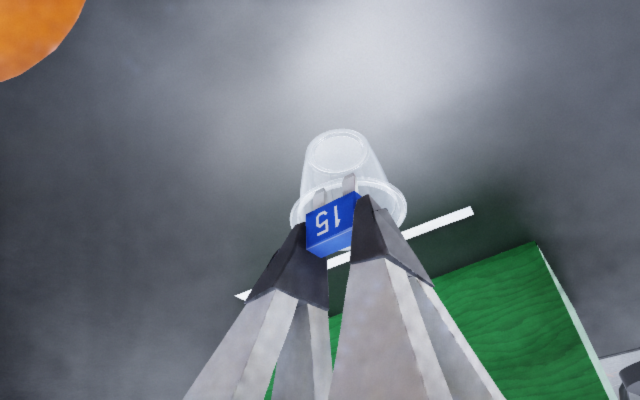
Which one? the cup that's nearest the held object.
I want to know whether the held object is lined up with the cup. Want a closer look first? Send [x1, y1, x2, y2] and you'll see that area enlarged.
[130, 0, 460, 330]
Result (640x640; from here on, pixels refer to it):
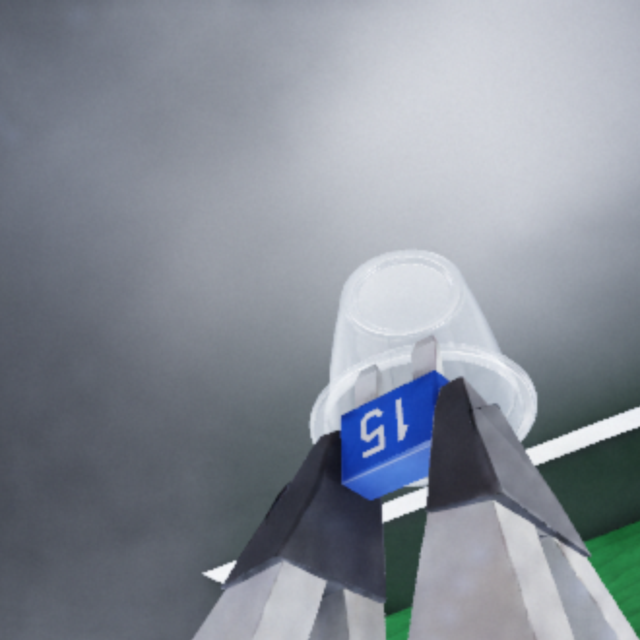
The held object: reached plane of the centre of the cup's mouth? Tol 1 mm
Yes
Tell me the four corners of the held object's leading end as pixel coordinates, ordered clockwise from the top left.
[356, 370], [431, 331], [436, 335], [361, 374]
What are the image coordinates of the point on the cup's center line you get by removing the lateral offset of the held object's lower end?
[424, 428]
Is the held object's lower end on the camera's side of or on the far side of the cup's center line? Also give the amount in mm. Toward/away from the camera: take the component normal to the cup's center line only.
Camera's side, 22.8 mm
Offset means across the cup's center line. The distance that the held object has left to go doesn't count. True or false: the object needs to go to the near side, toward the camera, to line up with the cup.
False
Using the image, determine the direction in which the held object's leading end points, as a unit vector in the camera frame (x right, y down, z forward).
[-0.03, -0.80, 0.60]
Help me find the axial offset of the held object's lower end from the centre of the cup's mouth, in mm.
0.6 mm
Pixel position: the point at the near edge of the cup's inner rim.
[415, 362]
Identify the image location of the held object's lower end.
[395, 353]
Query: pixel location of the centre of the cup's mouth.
[424, 425]
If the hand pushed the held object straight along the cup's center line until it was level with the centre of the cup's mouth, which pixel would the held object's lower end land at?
[395, 350]
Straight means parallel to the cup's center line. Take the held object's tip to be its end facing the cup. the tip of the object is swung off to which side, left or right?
right
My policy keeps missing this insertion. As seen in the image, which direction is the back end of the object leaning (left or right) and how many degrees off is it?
Left, 4 degrees
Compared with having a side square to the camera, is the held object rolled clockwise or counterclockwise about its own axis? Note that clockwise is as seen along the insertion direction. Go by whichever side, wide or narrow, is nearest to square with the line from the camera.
Counterclockwise
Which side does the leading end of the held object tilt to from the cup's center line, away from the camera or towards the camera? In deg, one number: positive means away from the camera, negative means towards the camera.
-2
